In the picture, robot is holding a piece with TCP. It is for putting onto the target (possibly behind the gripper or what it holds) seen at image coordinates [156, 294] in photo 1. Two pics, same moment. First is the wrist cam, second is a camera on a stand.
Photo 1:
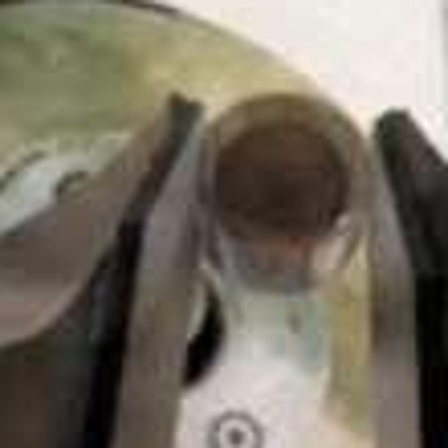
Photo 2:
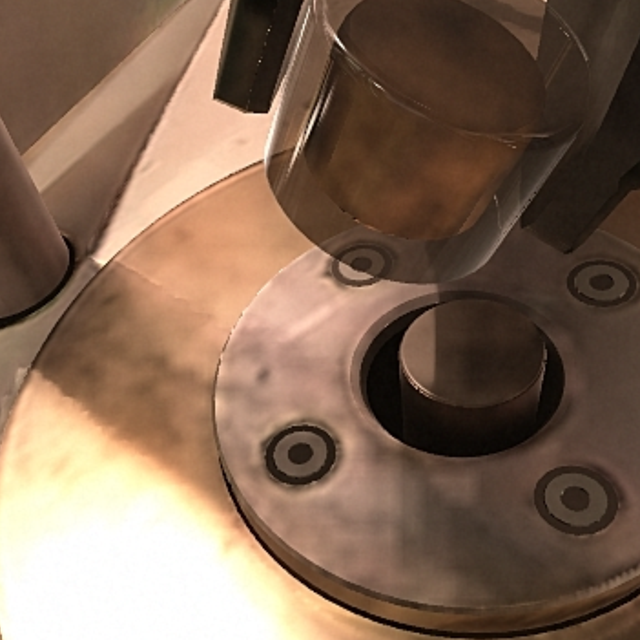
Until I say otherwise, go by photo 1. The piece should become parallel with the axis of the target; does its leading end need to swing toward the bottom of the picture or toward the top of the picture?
Up
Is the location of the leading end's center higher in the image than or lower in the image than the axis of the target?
Higher
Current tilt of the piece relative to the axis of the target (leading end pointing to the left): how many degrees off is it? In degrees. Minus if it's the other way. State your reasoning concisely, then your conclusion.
Leading end at [279, 220]
10 mm back along its center line: [280, 188]
If it were straight, that would be at [310, 194]
The difference has a component of 27.3 px to the left
At about 6.52 px/mm, that's 27.3 / 6.52 = 4.2 mm
Its tail end leans asin(4.2 / 10) = 25° that way, so its leading end points to the right
So: -25
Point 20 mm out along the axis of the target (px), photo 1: [202, 253]
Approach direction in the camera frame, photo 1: [-0.44, 0.50, 0.75]
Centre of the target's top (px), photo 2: [471, 348]
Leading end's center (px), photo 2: [385, 187]
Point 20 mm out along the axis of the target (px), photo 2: [477, 223]
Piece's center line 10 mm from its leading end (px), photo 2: [427, 101]
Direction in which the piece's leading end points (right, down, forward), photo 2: [-0.26, 0.47, 0.84]
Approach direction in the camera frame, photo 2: [0.15, 0.58, 0.80]
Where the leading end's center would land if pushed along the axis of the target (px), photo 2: [397, 370]
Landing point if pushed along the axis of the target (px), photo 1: [207, 280]
